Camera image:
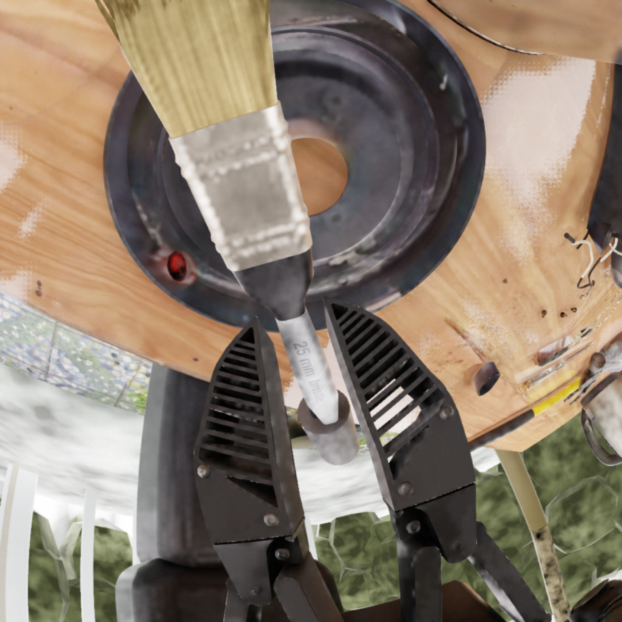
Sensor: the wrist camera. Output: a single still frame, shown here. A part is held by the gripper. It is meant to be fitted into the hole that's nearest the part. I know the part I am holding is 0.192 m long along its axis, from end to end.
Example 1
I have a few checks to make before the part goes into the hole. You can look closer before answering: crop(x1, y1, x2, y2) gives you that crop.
crop(290, 360, 410, 480)
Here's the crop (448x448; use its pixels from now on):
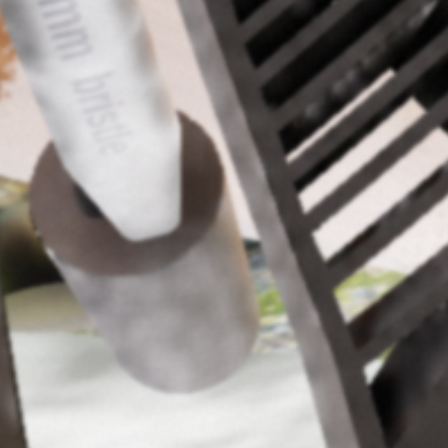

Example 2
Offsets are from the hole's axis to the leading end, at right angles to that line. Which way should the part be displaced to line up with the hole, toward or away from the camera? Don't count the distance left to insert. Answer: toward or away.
away

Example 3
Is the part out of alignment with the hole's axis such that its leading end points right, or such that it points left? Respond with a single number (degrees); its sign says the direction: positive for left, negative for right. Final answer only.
+0.5

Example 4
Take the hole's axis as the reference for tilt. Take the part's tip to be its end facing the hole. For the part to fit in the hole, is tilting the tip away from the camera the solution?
No

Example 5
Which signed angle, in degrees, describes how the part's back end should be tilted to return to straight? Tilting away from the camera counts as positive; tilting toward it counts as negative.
+5.5°

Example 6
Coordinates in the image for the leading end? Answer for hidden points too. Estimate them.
[149, 218]

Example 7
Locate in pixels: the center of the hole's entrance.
[124, 185]

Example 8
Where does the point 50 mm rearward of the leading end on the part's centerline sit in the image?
[92, 66]

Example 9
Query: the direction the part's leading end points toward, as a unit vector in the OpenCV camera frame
[0.17, 0.62, 0.76]

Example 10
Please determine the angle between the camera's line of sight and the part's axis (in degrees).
20.5°

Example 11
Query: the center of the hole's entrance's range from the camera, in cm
18.1 cm

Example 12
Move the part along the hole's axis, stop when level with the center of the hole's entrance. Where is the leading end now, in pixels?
[152, 227]

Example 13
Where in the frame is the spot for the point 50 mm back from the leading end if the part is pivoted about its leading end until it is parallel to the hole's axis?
[74, 34]

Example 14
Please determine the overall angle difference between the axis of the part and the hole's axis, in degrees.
5.5°
